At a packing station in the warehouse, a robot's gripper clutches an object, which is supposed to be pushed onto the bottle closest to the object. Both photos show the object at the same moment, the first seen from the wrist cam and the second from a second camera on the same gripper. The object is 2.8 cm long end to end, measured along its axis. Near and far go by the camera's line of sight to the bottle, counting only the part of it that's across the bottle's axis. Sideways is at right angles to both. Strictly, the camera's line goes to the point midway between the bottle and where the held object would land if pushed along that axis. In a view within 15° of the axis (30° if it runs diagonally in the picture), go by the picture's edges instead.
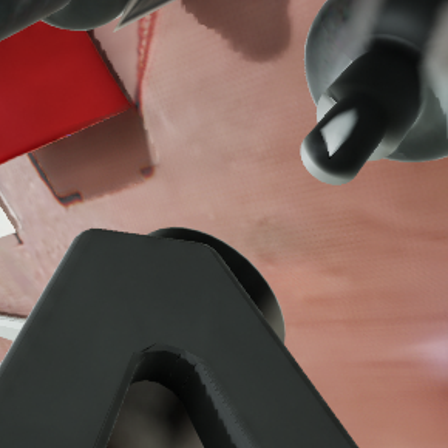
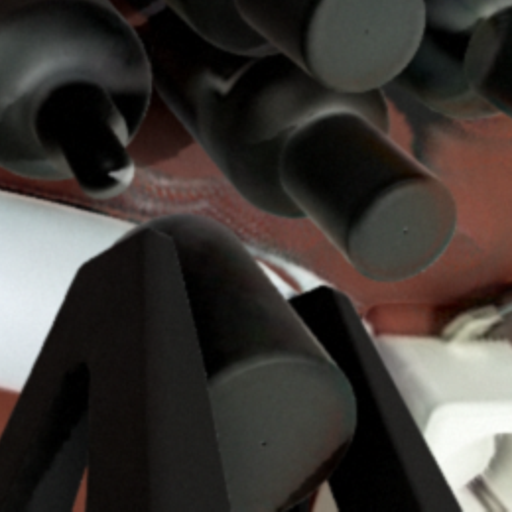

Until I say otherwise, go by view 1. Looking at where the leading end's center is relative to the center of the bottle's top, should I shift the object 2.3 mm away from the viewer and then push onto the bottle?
Not yet. That move goes the wrong way. Move the object 2.3 mm toward the viewer. Then guide it straight on.
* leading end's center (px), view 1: (205,302)
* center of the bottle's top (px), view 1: (329,157)
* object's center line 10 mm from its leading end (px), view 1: (158,358)
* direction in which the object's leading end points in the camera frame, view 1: [0.53, -0.42, 0.74]
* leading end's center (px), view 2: (168,285)
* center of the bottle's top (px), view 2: (106,173)
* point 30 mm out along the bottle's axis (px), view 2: (169,281)
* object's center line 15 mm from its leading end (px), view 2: (213,360)
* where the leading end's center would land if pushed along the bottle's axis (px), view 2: (97,163)
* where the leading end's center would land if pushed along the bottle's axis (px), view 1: (317,164)
